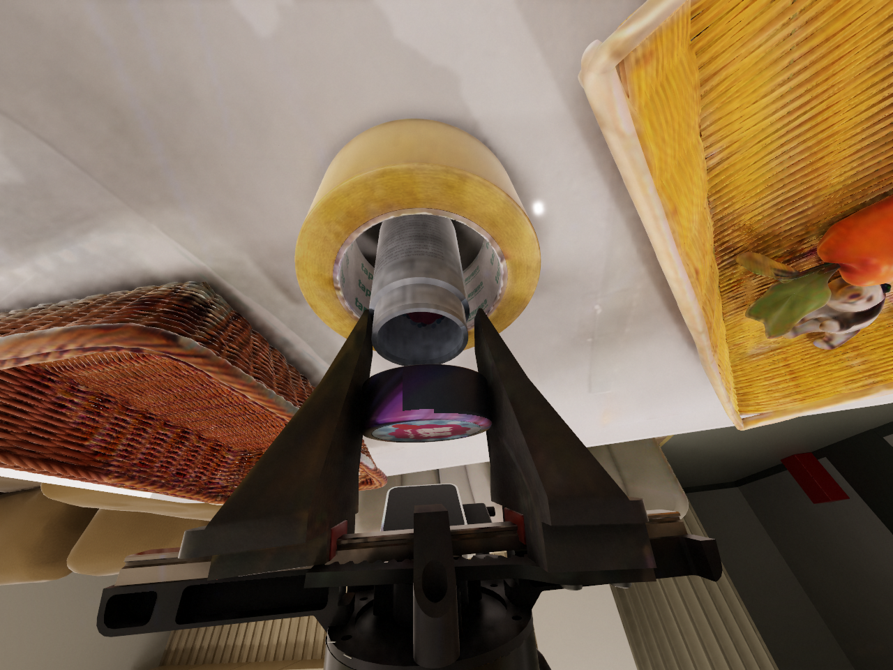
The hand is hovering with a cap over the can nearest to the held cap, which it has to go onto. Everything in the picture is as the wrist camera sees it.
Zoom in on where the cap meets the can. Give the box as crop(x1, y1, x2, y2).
crop(320, 270, 560, 510)
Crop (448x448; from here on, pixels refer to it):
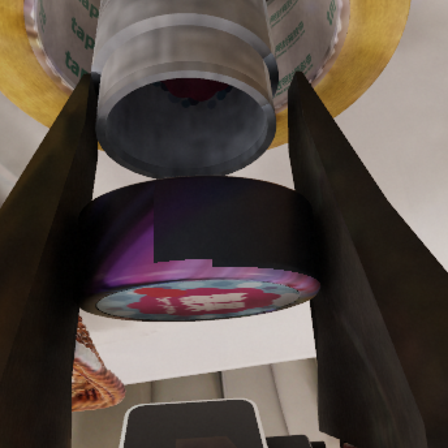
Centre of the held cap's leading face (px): (197, 220)
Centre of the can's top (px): (187, 133)
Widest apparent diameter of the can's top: 181 px
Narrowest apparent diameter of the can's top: 111 px
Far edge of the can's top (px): (189, 182)
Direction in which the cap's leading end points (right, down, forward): [-0.06, -0.87, 0.48]
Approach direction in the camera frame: [-0.08, -0.78, 0.62]
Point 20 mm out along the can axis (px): (189, 212)
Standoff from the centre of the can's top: 17.1 mm
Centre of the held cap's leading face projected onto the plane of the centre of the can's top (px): (195, 154)
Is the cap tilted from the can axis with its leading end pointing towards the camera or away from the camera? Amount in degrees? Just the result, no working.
Towards, 9.8 deg
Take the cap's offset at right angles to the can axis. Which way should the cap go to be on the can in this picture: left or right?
left
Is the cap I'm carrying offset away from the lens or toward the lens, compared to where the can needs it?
It's offset away from the lens.
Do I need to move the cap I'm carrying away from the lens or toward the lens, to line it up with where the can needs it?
I need to move it toward the lens.
